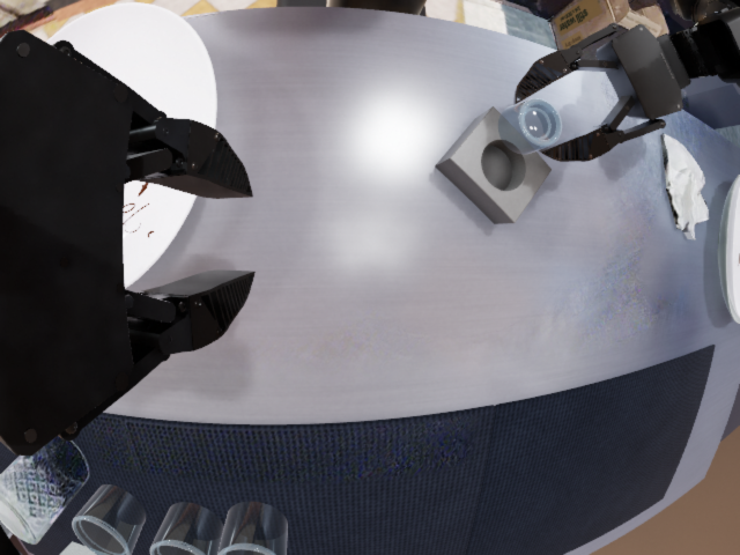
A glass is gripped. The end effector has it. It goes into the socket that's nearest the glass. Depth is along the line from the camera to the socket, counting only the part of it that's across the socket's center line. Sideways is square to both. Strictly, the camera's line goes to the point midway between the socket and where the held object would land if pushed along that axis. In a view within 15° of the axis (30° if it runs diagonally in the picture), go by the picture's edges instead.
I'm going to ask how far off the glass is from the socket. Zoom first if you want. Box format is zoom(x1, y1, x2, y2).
zoom(430, 50, 640, 260)
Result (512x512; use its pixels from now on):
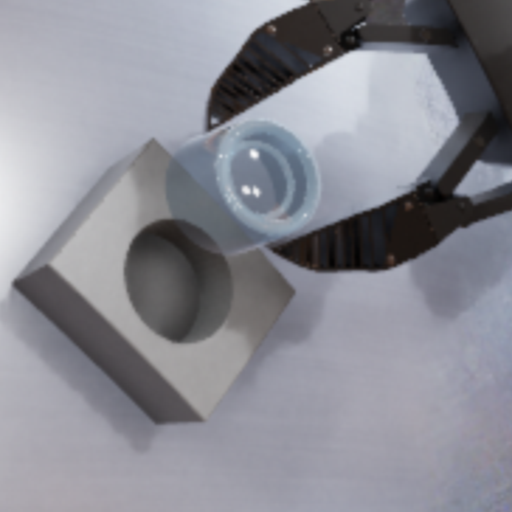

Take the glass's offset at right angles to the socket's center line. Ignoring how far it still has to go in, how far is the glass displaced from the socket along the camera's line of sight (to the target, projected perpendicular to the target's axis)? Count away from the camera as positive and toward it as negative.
+28.7 mm

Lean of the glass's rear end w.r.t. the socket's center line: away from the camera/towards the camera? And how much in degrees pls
10° towards

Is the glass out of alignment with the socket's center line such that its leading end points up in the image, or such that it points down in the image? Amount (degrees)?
2° up

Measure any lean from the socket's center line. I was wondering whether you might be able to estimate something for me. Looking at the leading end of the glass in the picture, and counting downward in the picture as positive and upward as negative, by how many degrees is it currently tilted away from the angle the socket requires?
-2°

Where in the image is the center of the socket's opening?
(180, 280)

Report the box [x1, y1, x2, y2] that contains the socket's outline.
[124, 218, 232, 343]

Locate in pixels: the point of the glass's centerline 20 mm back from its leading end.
(243, 185)

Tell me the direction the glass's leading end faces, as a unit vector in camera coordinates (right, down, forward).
[-0.02, -0.23, 0.97]

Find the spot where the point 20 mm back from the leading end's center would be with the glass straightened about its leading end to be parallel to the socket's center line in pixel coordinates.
(249, 181)

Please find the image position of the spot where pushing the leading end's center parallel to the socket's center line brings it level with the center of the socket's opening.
(206, 200)
